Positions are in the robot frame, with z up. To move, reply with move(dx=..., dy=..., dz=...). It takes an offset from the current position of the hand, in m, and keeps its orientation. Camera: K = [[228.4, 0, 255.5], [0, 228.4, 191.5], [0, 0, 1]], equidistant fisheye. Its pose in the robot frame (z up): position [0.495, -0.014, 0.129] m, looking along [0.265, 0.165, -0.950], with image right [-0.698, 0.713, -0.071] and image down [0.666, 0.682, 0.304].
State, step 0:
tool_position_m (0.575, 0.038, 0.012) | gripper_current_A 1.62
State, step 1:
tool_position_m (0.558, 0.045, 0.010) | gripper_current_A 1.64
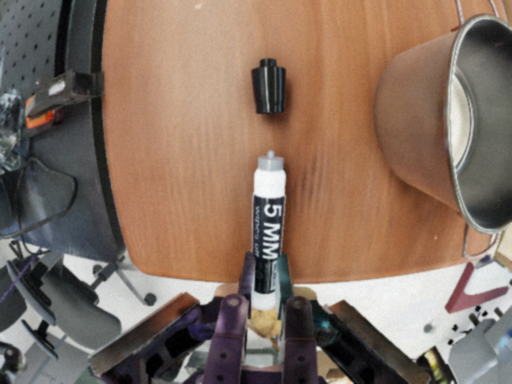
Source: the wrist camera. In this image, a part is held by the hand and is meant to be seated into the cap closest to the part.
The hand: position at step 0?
(0.575, 0.038, 0.012)
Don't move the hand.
move(dx=0.000, dy=0.000, dz=0.000)
